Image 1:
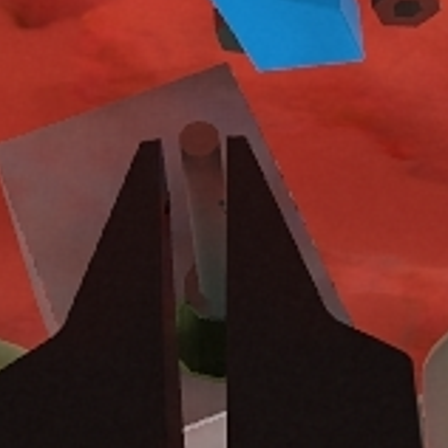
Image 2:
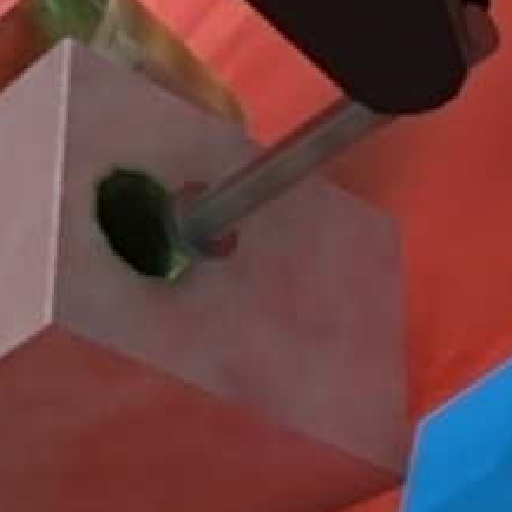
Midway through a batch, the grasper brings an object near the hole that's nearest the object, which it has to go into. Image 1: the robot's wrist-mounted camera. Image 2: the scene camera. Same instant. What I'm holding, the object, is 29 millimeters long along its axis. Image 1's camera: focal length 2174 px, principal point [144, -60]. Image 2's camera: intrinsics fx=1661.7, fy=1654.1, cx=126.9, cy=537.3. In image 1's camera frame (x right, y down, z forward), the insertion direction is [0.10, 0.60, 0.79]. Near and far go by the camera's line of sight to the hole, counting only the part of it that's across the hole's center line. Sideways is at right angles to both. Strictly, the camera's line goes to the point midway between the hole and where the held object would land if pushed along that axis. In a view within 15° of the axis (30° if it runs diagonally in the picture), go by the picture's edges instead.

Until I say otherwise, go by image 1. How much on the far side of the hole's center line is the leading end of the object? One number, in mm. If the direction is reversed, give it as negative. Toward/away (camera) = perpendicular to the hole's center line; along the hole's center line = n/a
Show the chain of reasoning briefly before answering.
Image 1: leading end at [219, 297], hole at [217, 332]
Image 2: leading end at [185, 233], hole at [143, 223]
Let g be the gap along the axis, d the offset away from image 1's camera, and s the offset to the right in image 1
s ≈ 0.6 mm
In image 1 it looks 3.1 mm out along the axis: 0.46 g + 0.89 d = 3.1
In image 2 it looks 2.1 mm out along the axis: 0.76 g + 0.31 d - 0.57 s = 2.1
Solving: g = 2.3 mm, d = 2.3 mm
Answer: 2.3
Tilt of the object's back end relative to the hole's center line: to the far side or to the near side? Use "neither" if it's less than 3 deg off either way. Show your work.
Leading end at [219, 297]
20 mm back along its center line: [205, 191]
If it were straight, that would be at [201, 186]
The difference has a component of 5.1 px to the near side
At about 10.14 px/mm, that's 5.1 / 10.14 = 0.5 mm
Its back end leans asin(0.5 / 20) = 1° that way, so its leading end points to the far side
Answer: neither
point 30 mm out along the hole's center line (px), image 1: [189, 163]
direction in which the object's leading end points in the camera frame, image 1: [0.08, 0.59, 0.81]
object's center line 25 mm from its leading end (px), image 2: [436, 60]
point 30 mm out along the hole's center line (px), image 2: [452, 10]
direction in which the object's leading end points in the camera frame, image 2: [-0.60, 0.30, 0.75]
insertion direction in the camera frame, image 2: [-0.62, 0.30, 0.73]
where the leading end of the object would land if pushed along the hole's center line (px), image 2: [165, 247]
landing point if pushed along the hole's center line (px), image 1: [221, 309]
